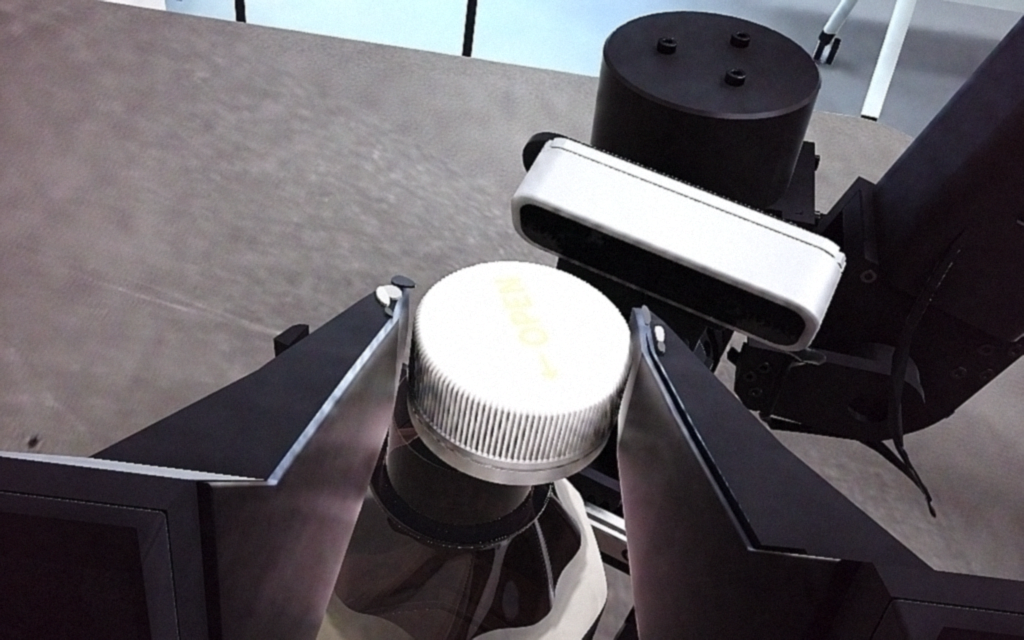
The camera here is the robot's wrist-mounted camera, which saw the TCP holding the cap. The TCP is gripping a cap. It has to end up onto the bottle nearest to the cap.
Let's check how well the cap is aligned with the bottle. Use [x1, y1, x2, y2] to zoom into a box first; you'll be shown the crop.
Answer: [310, 190, 760, 640]
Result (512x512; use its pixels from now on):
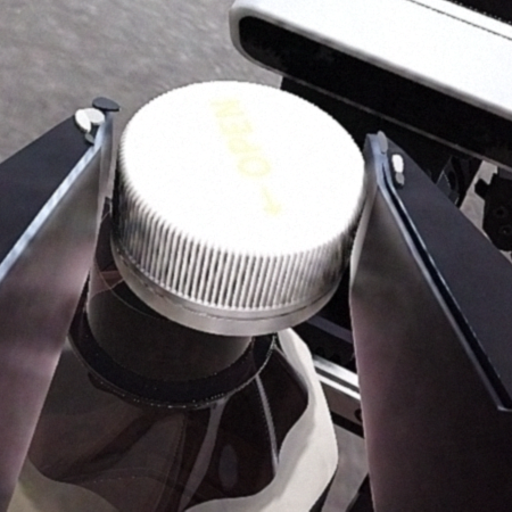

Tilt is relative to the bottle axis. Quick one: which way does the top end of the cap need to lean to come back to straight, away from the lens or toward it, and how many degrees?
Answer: Toward the lens, 2°

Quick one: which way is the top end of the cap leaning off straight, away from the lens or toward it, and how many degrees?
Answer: Away from the lens, 2°

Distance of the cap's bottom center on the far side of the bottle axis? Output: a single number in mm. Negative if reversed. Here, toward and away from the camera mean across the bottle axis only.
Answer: -5.4

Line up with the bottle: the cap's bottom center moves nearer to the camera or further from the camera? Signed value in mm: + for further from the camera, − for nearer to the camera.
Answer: 5.4

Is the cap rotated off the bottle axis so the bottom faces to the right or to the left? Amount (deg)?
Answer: right, 1°

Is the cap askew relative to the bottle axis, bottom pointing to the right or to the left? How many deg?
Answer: right, 1°

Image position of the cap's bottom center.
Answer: [228, 242]

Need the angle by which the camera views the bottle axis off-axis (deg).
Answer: 41°

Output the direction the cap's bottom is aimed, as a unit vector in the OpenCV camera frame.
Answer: [-0.14, 0.74, 0.66]

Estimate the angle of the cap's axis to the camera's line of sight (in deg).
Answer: 44°

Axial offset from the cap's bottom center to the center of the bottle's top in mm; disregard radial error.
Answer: 9.3 mm

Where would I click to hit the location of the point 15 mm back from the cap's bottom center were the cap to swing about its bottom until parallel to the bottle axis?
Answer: [247, 159]

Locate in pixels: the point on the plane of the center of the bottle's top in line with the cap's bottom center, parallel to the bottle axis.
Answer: [217, 288]

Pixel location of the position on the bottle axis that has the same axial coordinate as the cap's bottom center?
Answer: [191, 203]
